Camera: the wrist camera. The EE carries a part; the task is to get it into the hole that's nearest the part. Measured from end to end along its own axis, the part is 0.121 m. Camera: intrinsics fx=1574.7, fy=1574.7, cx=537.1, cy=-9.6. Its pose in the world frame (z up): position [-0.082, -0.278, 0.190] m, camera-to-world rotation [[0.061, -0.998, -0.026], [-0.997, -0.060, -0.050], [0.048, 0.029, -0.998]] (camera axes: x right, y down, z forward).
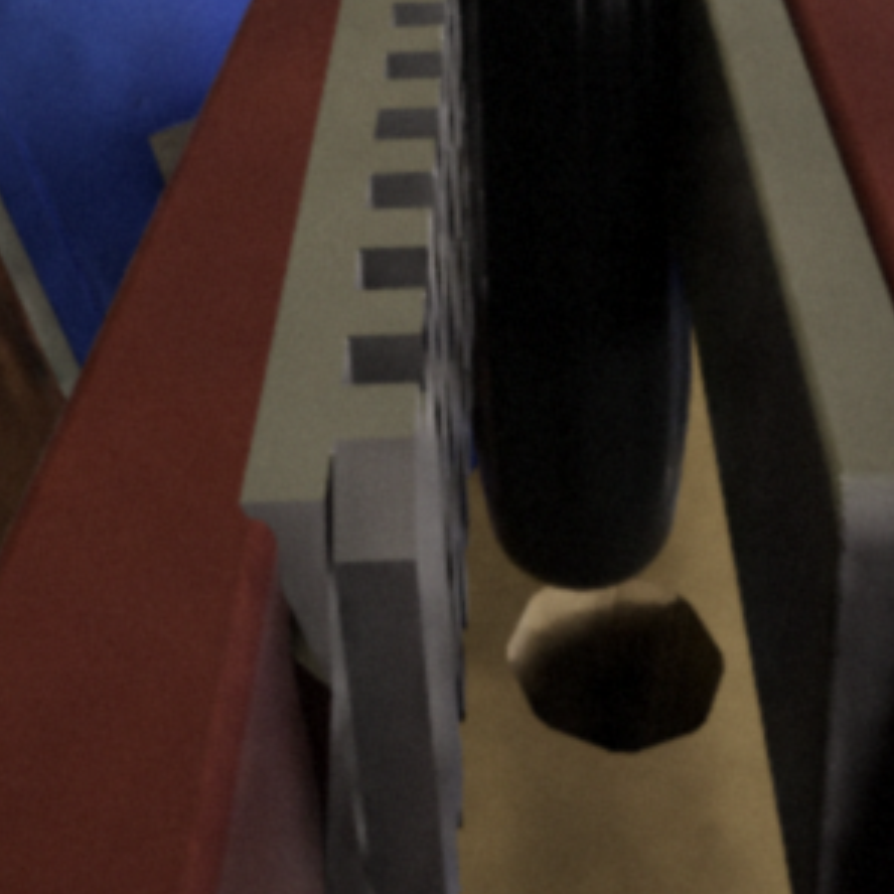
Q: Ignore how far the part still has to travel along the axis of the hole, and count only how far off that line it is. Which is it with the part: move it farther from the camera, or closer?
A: Move it farther from the camera, 3.0 mm.

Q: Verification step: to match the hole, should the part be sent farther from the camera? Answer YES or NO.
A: YES

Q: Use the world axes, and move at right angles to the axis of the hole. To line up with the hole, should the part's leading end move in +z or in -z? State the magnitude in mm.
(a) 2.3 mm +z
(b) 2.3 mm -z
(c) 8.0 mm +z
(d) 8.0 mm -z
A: b

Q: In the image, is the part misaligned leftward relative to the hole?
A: Yes

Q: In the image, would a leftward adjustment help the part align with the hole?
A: No

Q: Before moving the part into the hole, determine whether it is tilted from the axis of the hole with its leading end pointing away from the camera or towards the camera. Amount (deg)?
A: 3° towards

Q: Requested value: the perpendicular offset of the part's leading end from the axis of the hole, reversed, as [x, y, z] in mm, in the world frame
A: [1.1, -3.1, -2.3]

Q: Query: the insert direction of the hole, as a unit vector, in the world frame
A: [-0.90, 0.00, -0.43]

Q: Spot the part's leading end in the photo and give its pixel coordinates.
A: (583, 544)

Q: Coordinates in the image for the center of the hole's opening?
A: (615, 657)

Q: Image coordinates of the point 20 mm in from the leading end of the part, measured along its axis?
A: (574, 227)

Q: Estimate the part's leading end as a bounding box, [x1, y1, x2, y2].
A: [496, 485, 669, 609]

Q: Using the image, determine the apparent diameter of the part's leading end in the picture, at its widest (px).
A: 173

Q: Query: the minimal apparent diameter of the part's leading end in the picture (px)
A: 123

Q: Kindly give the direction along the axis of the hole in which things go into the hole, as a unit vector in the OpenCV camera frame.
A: [-0.08, 0.89, 0.45]

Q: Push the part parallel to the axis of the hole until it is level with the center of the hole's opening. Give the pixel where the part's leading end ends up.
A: (565, 691)

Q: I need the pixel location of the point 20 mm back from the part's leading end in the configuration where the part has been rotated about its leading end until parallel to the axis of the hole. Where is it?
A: (619, 243)

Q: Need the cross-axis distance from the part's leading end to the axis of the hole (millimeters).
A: 4.0
